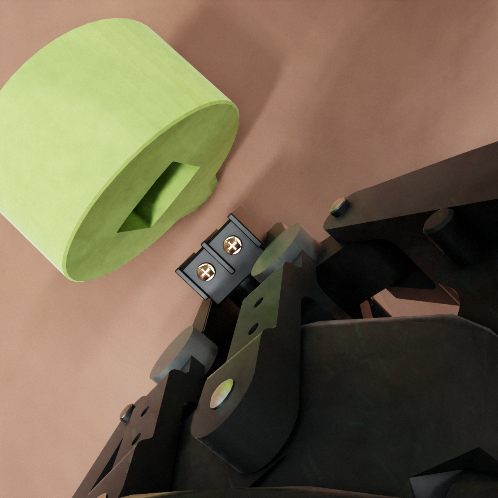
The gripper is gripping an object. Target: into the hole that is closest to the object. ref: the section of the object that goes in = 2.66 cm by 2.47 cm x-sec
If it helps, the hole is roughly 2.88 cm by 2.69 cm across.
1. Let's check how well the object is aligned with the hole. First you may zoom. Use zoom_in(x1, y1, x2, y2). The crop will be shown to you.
zoom_in(80, 40, 330, 290)
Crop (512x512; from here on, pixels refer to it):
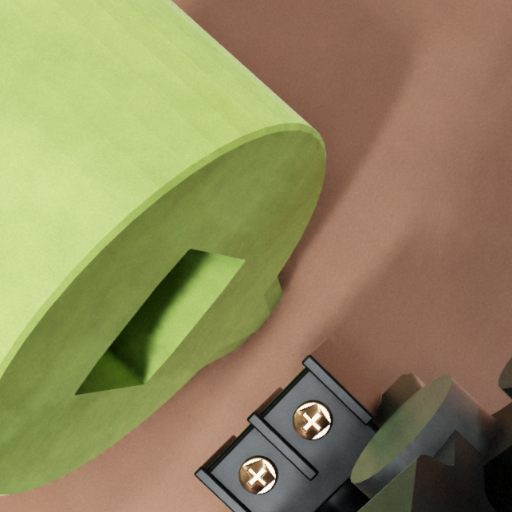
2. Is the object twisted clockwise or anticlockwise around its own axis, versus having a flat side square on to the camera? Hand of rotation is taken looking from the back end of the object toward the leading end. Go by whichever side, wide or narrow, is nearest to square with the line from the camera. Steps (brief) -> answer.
Across its leading end, its midline runs from (210, 456) to (319, 344)
Square to the camera, that would run from (207, 459) to (320, 343)
So it's rolled about 15° anticlockwise
Answer: Anticlockwise
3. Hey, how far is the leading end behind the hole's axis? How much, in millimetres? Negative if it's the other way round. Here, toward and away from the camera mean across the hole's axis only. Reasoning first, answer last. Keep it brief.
Leading end at (264, 401), hole at (165, 323)
Gap along the axis ≈ 19.5 mm
Pushed straight in, it lands at (179, 322)
Its miss has a component of 9.5 px away from the viewer
Scale that way ≈ 1.84 px/mm
Offset = 9.5 / 1.84 = 5.2 mm
Answer: 5.2
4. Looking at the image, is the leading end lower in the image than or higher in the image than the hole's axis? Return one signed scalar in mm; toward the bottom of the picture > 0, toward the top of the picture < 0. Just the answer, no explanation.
-1.8
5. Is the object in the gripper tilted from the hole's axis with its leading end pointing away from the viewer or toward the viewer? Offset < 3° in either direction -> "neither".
Toward
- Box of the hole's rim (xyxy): [70, 247, 247, 395]
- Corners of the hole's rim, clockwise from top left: (187, 247), (247, 260), (147, 383), (70, 395)
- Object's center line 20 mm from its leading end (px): (350, 485)
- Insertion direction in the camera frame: [-0.73, -0.68, 0.08]
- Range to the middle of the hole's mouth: 14.9 cm
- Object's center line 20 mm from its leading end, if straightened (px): (352, 484)
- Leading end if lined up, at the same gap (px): (252, 405)
